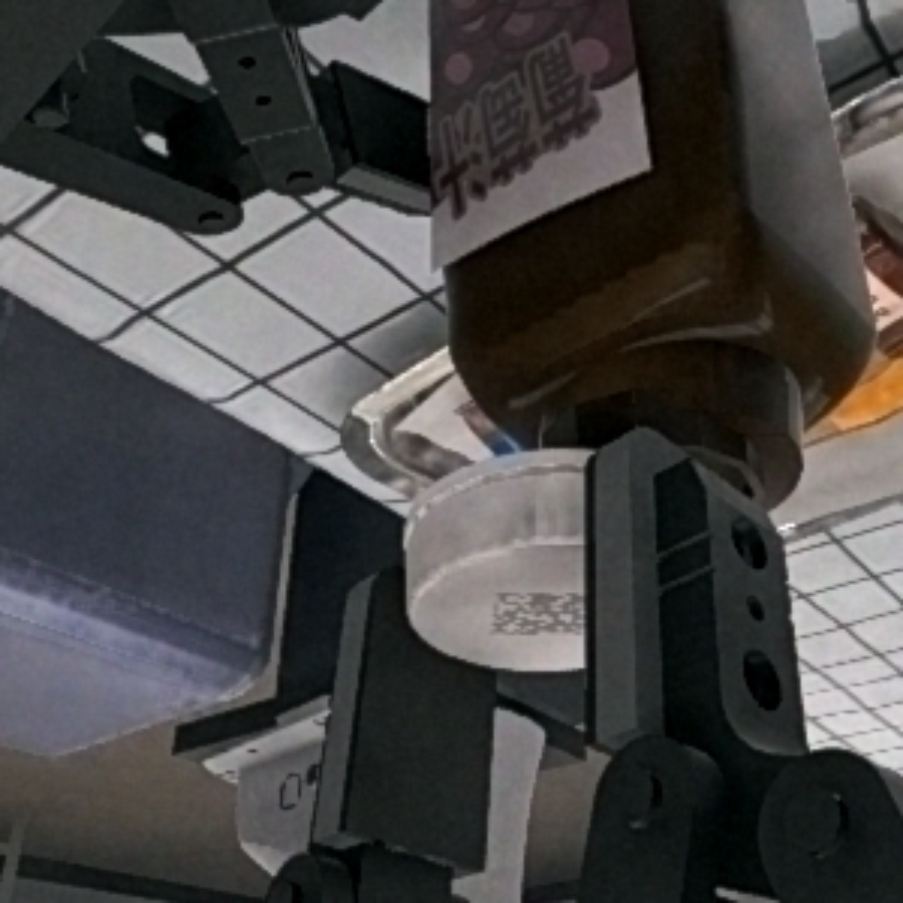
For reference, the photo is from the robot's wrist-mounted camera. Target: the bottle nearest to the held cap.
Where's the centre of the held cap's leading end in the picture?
(552, 528)
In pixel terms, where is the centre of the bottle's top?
(650, 504)
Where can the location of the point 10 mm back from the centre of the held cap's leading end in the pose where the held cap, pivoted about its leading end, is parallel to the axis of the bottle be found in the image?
(553, 596)
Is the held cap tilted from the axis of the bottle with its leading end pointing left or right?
Left
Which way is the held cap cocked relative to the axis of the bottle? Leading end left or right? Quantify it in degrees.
Left, 2°
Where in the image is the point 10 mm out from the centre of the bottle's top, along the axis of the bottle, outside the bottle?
(653, 565)
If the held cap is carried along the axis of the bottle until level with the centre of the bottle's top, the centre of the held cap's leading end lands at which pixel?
(551, 463)
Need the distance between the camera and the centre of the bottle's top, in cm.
16.6 cm
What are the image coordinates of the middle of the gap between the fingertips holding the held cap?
(536, 577)
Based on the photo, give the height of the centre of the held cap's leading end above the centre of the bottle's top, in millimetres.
10 mm
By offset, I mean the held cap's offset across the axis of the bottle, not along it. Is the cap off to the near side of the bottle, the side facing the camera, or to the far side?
near
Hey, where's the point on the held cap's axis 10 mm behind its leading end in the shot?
(556, 596)
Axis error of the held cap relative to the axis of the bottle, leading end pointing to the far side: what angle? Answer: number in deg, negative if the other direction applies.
1
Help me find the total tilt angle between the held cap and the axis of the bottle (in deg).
2°
